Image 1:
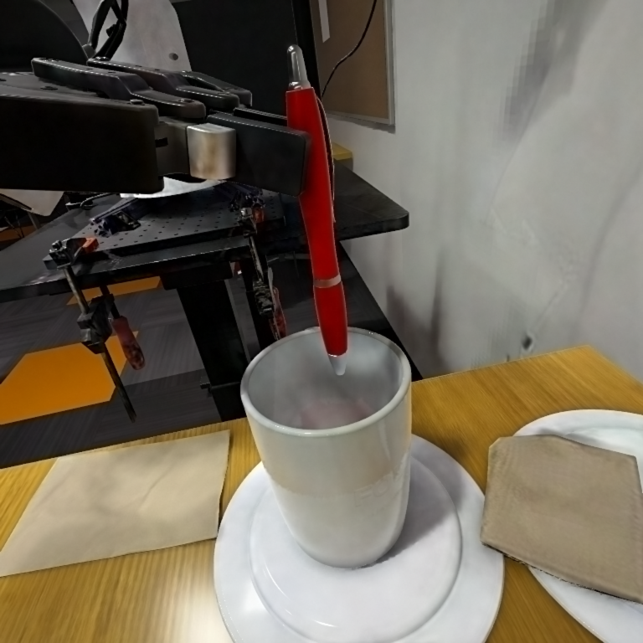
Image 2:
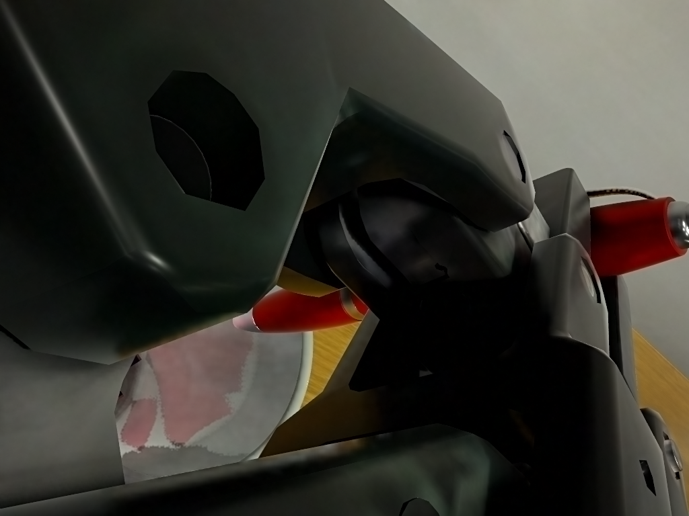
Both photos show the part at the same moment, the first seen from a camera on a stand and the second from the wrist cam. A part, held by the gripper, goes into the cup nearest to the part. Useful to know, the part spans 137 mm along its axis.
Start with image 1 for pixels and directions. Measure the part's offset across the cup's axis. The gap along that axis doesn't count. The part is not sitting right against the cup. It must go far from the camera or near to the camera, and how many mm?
Far from the camera, by 9.0 mm.
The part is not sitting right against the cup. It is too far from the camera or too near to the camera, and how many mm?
Too near to the camera, by 9.0 mm.
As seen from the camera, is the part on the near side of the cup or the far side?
near
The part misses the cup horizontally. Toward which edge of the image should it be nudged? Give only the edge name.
left
